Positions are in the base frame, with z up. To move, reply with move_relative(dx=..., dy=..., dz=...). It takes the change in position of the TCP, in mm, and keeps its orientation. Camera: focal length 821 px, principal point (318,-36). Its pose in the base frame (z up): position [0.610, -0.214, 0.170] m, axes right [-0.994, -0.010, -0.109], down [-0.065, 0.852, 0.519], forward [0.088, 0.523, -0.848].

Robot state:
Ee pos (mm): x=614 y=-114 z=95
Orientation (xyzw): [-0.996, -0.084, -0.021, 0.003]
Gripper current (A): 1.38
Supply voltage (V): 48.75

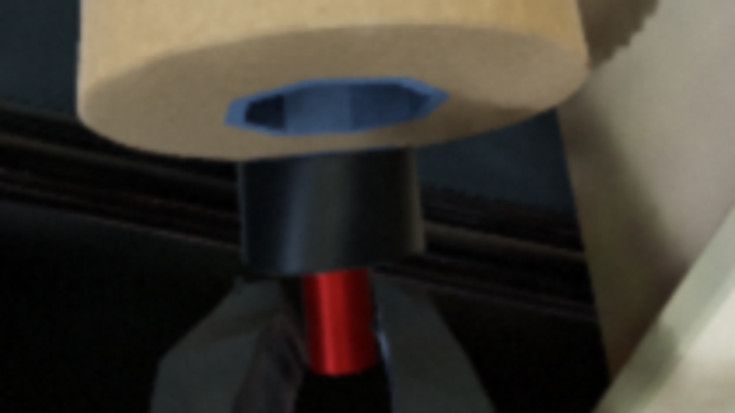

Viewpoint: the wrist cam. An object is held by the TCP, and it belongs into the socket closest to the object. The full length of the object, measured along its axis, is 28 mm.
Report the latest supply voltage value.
48.75 V
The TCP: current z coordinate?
95
